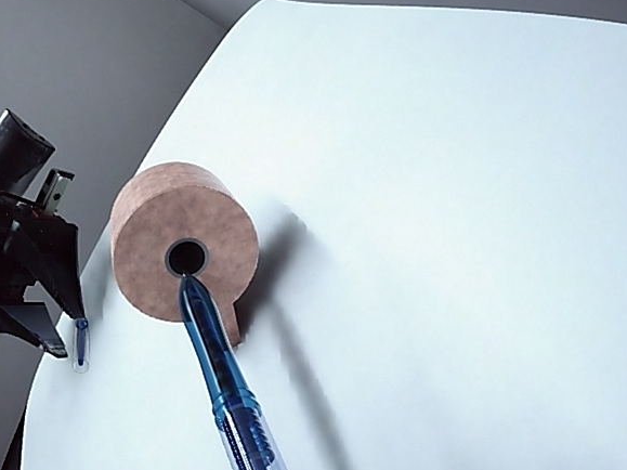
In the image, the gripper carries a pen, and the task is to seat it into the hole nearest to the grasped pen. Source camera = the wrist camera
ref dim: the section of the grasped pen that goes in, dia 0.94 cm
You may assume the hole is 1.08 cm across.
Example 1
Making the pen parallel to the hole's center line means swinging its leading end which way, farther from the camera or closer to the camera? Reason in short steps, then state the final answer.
If it were straight, the pen would be seen about 26° from end-on
It's seen about 37° from end-on
Its back end leans 37 - 26 = 11° farther from the camera, so its leading end points closer to the camera
Answer: farther
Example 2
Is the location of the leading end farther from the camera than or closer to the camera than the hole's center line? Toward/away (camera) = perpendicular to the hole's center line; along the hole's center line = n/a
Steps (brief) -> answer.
Leading end at (184, 269), hole at (187, 258)
Gap along the axis ≈ 2.0 mm
Pushed straight in, it lands at (182, 266)
Its miss has a component of 5.9 px farther from the camera
Scale that way ≈ 3.06 px/mm
Offset = 5.9 / 3.06 = 1.9 mm
Answer: farther
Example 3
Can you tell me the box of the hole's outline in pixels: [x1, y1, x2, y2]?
[168, 241, 205, 275]
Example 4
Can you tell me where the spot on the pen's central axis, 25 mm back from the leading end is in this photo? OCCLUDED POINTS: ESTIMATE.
(203, 324)
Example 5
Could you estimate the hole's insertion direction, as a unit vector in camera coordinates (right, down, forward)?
[-0.36, -0.54, 0.76]
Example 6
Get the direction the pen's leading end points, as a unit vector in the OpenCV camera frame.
[-0.38, -0.67, 0.63]
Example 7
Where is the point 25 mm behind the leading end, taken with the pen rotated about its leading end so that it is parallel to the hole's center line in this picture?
(199, 311)
